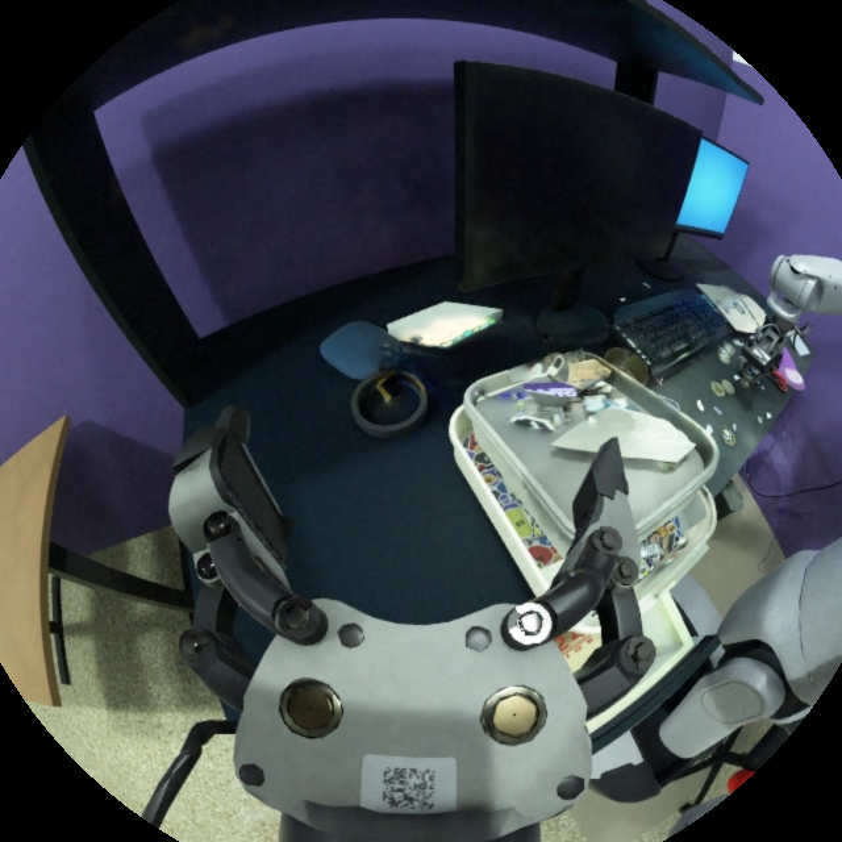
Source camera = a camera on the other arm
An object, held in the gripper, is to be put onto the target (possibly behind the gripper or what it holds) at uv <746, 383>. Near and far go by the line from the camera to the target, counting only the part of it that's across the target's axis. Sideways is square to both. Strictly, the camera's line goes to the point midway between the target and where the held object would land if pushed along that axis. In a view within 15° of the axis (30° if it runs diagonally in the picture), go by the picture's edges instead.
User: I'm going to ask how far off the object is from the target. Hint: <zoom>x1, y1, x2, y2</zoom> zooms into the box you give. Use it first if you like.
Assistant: <zoom>680, 300, 820, 440</zoom>
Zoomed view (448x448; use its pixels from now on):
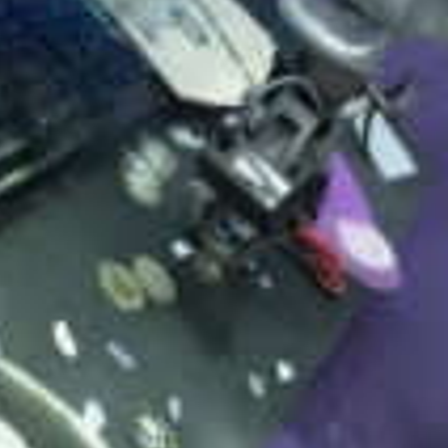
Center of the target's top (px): (213, 268)
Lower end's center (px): (223, 250)
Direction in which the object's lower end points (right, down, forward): [0.13, 0.65, 0.75]
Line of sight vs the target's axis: 63 degrees

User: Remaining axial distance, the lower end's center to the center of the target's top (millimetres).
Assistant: Can't tell exactly from this far: about 0 to 66 mm. A closer look would help.
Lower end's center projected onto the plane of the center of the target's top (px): (217, 257)

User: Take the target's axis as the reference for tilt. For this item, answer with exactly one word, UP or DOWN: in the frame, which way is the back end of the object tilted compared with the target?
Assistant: UP

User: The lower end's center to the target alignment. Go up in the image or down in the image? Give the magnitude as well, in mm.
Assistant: Hard to tell from this view: somewhere between 5 mm up and 8 mm down. I'd look again from closer, or from another side.

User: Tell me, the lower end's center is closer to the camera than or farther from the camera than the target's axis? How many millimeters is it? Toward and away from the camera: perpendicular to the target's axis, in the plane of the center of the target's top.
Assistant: Hard to tell from this view: somewhere between 1 mm farther and 31 mm farther. I'd look again from closer, or from another side.
